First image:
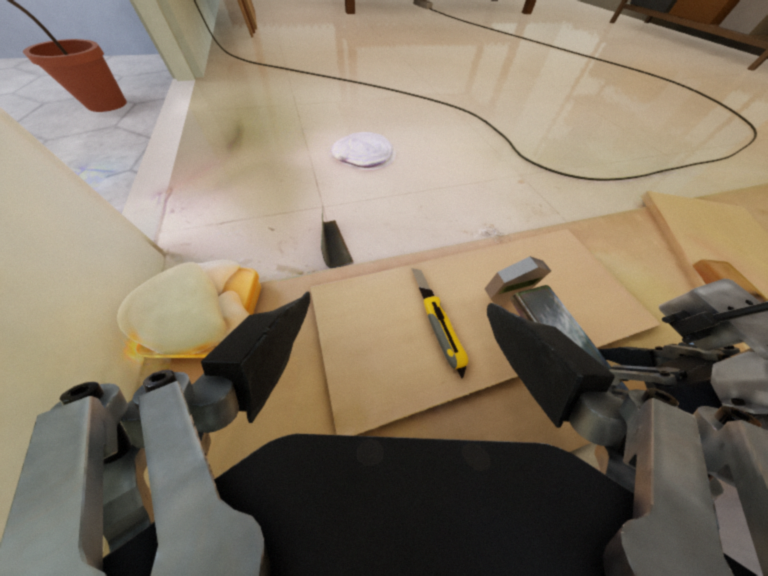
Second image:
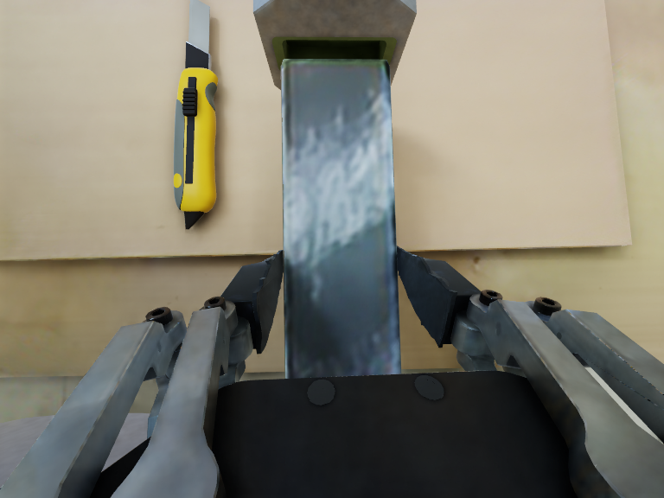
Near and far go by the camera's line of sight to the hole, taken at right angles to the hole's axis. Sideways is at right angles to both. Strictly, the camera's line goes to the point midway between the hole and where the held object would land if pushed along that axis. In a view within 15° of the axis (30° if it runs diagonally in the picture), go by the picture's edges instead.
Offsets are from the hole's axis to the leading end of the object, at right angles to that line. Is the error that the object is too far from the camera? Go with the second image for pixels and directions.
No
